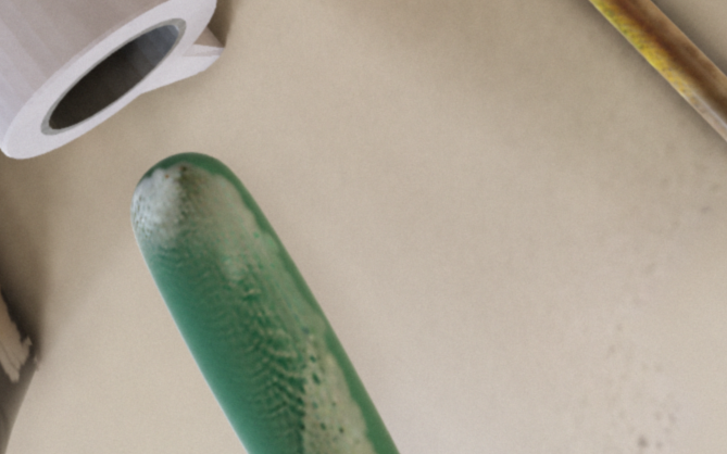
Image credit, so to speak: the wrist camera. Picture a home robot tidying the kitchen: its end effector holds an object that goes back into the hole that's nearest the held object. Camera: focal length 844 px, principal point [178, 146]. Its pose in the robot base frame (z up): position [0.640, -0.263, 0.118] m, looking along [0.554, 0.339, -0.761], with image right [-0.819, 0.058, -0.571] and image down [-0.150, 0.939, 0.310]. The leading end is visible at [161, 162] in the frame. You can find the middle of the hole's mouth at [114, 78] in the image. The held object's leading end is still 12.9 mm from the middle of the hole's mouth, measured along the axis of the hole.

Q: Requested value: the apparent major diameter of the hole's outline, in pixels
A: 161 px
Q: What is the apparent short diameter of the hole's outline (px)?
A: 40 px
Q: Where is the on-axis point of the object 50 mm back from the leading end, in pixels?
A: [315, 430]
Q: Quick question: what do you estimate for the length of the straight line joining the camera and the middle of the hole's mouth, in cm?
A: 13.3 cm
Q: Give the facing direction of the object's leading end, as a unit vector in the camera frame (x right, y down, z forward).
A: [-0.48, -0.83, 0.27]
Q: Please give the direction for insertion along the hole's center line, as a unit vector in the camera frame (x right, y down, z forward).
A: [-0.61, -0.78, 0.14]
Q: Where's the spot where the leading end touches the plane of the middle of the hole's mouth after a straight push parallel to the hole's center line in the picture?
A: [116, 104]
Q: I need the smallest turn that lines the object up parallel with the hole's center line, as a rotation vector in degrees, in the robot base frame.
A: [-8, -7, 1]
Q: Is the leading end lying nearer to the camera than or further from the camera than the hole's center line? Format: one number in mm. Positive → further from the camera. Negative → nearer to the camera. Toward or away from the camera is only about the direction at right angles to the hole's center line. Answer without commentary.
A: 15
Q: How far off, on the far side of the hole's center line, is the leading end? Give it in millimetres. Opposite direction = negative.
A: 15
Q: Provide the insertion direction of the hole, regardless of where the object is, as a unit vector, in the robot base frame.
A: [0.69, -0.72, 0.00]
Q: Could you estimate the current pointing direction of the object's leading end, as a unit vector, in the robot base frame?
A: [0.67, -0.72, -0.19]
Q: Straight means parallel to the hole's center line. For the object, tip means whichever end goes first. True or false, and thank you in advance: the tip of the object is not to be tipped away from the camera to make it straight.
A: True
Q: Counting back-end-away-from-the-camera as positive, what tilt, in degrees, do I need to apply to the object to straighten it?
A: 8 degrees
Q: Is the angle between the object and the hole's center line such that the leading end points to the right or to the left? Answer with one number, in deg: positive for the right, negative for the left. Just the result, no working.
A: 8
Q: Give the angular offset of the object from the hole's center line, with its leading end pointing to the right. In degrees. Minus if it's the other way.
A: 8
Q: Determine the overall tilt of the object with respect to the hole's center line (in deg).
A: 11 degrees
